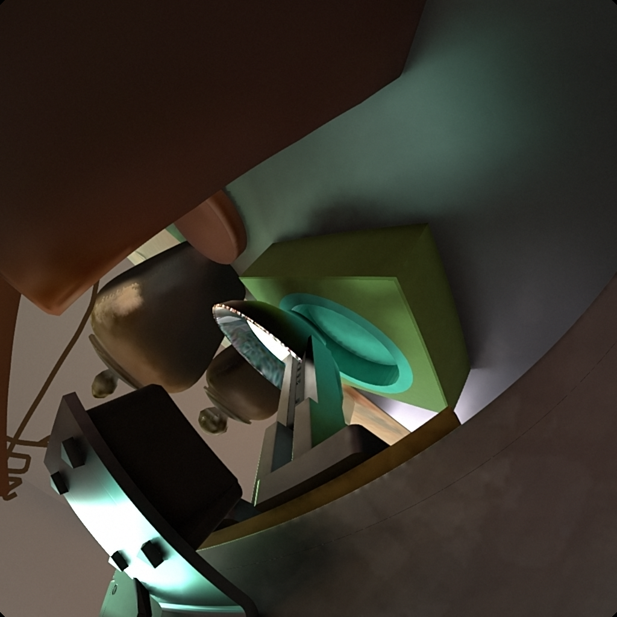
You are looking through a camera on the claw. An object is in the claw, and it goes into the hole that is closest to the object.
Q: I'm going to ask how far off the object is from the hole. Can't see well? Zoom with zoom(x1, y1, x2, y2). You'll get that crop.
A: zoom(90, 150, 420, 480)
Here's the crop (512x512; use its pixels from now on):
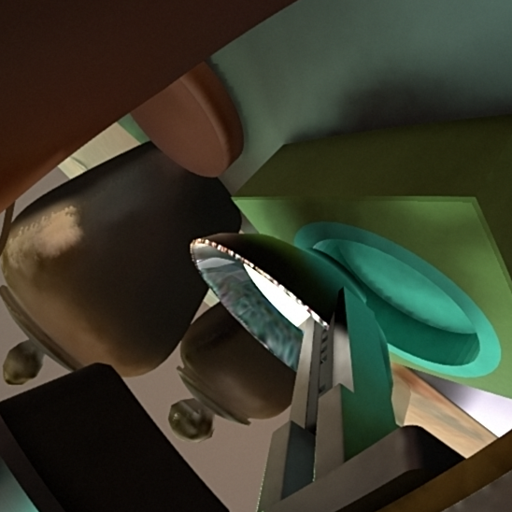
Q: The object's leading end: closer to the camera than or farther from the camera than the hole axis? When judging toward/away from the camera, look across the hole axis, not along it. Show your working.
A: Leading end at [332, 277], hole at [390, 308]
Gap along the axis ≈ 5.9 mm
Pushed straight in, it lands at [342, 265]
Its miss has a component of 7.4 px closer to the camera
Scale that way ≈ 1.06 px/mm
Offset = 7.4 / 1.06 = 7.0 mm
Final answer: closer
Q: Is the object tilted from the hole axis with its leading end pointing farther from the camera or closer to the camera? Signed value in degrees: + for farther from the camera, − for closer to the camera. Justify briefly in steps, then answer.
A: If it were straight, the object would be seen about 69° from end-on
It's seen about 69° from end-on
Its rear end leans 69 - 69 = 0°
Final answer: 0
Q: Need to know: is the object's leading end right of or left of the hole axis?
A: left
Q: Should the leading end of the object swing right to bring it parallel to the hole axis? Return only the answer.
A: no
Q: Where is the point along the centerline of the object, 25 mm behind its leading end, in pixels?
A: [287, 330]
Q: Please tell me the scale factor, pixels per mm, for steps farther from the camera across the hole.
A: 1.0
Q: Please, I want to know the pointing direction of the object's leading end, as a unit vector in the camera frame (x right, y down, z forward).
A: [0.60, -0.68, 0.41]
